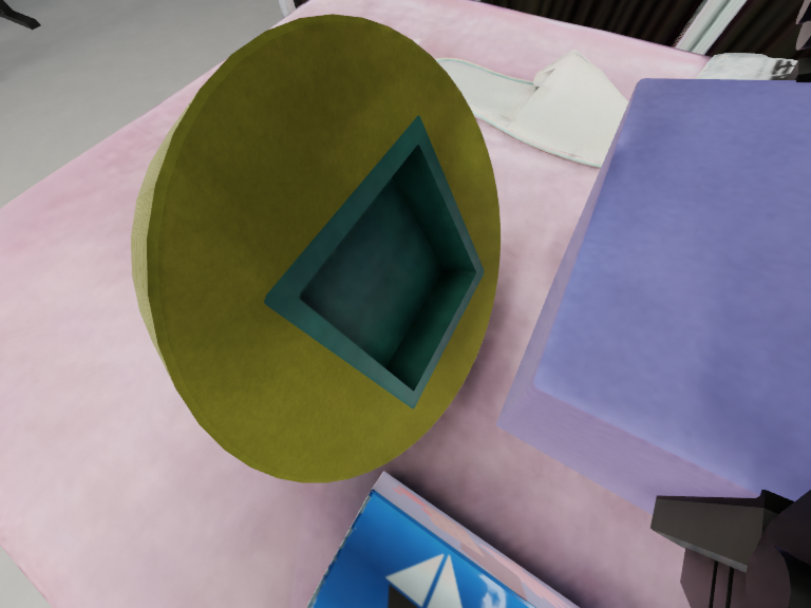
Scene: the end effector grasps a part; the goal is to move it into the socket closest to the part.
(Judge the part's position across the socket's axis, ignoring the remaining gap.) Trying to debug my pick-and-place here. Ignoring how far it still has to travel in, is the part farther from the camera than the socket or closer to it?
Closer
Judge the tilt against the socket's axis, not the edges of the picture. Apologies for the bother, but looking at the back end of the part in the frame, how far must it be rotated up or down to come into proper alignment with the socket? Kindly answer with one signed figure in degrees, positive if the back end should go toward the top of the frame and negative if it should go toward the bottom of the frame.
+9°
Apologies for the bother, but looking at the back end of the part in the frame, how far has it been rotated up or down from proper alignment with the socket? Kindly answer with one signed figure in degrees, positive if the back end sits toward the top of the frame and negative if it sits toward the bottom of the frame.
-9°
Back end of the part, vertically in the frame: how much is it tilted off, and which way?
9°, down
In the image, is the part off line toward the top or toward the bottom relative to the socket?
Toward the top
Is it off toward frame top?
Yes
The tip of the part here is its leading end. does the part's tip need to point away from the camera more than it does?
yes
